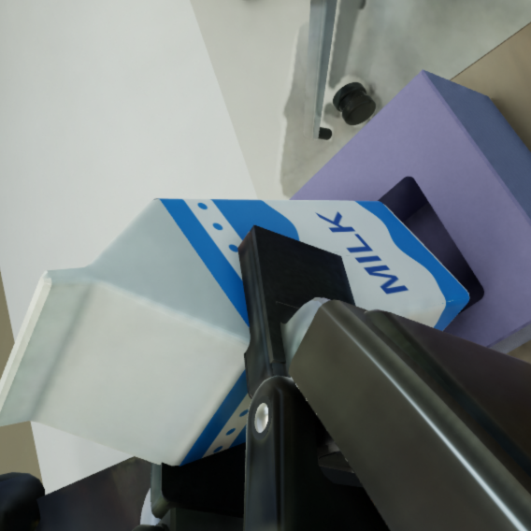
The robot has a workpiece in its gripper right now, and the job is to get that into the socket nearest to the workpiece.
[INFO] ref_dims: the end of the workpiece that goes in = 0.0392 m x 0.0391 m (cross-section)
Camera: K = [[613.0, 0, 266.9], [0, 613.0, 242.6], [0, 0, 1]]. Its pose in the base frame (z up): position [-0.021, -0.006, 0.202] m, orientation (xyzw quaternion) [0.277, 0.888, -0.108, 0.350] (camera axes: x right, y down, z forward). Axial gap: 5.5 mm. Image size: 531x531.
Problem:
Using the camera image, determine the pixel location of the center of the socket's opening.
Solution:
(394, 271)
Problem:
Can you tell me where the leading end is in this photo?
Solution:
(388, 293)
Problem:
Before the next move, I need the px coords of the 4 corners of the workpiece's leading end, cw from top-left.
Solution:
(383, 200), (476, 295), (394, 386), (318, 291)
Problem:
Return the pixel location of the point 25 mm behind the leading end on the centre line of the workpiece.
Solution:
(332, 302)
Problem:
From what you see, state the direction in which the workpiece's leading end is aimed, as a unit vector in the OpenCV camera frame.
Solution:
[0.71, -0.04, 0.70]
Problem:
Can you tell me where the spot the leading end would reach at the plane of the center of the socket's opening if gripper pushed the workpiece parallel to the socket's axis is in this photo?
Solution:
(399, 292)
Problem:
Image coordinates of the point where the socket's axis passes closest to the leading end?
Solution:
(383, 272)
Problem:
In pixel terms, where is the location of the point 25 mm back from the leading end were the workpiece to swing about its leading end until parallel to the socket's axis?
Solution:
(336, 299)
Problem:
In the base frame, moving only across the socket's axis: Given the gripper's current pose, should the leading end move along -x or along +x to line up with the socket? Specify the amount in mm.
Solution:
2.0 mm -x
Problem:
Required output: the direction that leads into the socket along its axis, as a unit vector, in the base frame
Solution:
[0.00, 0.00, -1.00]
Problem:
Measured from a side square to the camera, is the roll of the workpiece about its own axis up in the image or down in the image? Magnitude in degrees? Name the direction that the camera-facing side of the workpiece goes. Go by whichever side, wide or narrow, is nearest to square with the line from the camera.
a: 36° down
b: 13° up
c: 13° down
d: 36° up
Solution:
d
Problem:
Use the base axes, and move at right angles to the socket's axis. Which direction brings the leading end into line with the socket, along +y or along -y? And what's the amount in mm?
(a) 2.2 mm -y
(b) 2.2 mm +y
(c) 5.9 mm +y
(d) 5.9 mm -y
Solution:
d
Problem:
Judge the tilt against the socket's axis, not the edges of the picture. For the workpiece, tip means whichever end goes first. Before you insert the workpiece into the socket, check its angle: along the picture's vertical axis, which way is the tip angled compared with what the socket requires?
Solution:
Up
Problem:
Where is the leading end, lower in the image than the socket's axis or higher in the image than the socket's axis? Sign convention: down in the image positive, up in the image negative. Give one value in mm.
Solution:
6.1
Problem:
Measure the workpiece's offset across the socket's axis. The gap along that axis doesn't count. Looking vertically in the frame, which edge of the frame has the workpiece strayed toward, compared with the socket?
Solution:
The bottom edge
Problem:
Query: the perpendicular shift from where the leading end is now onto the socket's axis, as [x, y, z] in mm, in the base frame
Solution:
[-2.0, -5.9, 0.0]
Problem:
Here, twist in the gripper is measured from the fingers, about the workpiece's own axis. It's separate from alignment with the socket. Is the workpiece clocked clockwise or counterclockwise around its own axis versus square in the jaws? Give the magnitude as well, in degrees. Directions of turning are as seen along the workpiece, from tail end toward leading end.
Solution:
4° counterclockwise
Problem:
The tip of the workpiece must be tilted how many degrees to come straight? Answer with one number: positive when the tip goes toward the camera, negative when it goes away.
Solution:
-3°
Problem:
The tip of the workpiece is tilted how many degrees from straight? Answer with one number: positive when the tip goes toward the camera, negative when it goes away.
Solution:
+3°
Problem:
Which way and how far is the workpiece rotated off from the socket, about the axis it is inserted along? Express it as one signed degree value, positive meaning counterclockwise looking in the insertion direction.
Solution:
+13°
